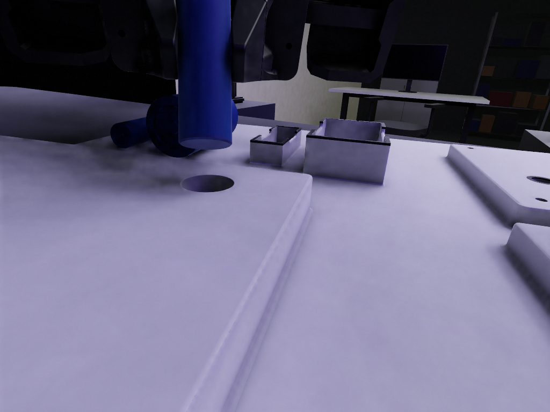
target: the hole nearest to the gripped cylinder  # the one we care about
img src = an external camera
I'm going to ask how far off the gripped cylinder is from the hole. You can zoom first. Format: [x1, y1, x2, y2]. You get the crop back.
[10, 0, 320, 310]
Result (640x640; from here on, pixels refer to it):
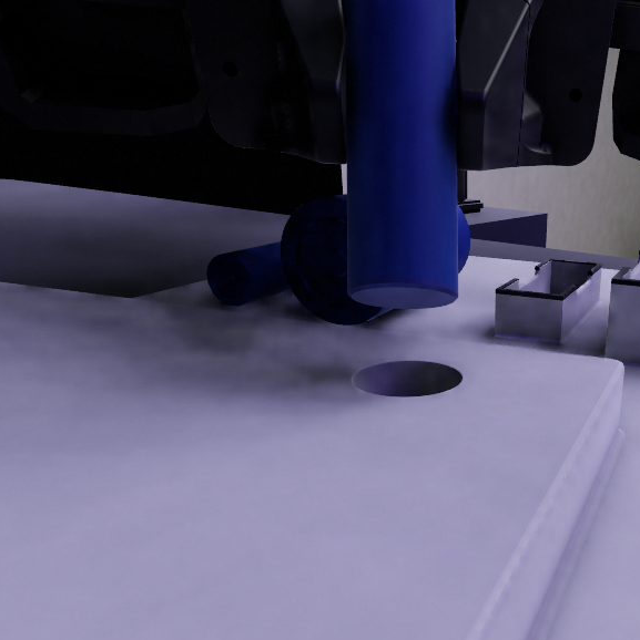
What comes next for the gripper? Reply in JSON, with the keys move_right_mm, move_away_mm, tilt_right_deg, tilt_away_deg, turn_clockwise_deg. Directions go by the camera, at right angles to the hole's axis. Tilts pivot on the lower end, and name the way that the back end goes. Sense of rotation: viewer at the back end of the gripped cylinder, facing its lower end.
{"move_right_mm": 0.1, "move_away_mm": 0.3, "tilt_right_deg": -1, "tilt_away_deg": -25, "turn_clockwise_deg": 0}
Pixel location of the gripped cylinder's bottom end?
x=404, y=298
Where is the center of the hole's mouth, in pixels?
x=407, y=376
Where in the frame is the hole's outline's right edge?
x=462, y=375
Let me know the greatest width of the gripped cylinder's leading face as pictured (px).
111
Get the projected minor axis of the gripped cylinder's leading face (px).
23
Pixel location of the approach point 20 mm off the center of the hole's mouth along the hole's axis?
x=403, y=246
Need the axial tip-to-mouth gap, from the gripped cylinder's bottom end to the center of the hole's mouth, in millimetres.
12.4
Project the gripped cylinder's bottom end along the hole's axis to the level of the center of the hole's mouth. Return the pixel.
x=406, y=377
